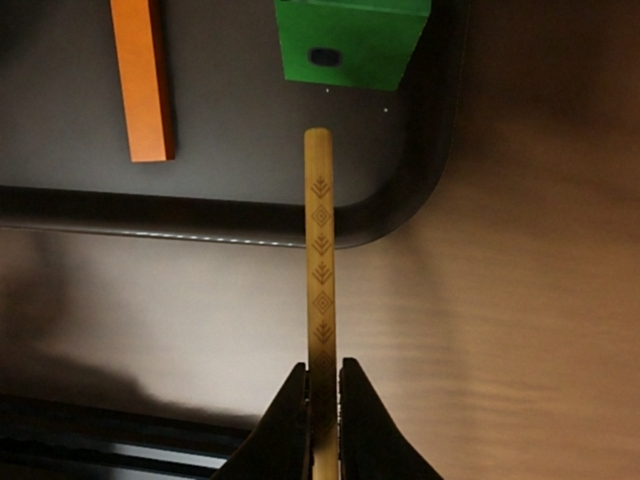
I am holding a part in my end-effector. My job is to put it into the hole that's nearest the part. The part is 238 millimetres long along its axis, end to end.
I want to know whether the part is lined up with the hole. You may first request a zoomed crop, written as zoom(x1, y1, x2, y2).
zoom(160, 0, 440, 280)
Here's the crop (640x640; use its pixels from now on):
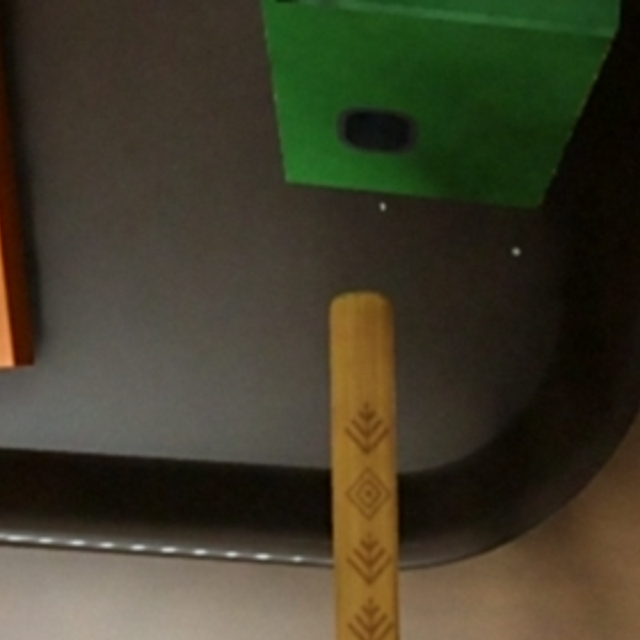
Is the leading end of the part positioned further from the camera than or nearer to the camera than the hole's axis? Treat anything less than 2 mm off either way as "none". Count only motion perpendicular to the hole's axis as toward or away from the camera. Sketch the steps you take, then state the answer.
Leading end at [361, 300], hole at [377, 131]
Gap along the axis ≈ 21.5 mm
Pushed straight in, it lands at [380, 118]
Its miss has a component of 14.0 px nearer to the camera
Scale that way ≈ 4.83 px/mm
Offset = 14.0 / 4.83 = 2.9 mm
Answer: nearer
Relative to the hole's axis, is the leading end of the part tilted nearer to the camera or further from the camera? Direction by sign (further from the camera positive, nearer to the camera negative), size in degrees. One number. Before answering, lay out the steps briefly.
If it were straight, the part would be seen about 69° from end-on
It's seen about 70° from end-on
Its tail end leans 70 - 69 = 1° further from the camera, so its leading end points nearer to the camera
Answer: -1
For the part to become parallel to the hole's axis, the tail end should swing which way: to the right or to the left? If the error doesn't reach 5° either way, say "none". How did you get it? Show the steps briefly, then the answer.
Leading end at [361, 300]
20 mm back along its center line: [364, 477]
If it were straight, that would be at [342, 476]
The difference has a component of 22.0 px to the right
At about 9.12 px/mm, that's 22.0 / 9.12 = 2.4 mm
Its tail end leans asin(2.4 / 20) = 7° that way, so its leading end points to the left
Answer: left
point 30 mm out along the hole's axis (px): [350, 381]
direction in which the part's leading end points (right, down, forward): [-0.02, -1.00, 0.09]
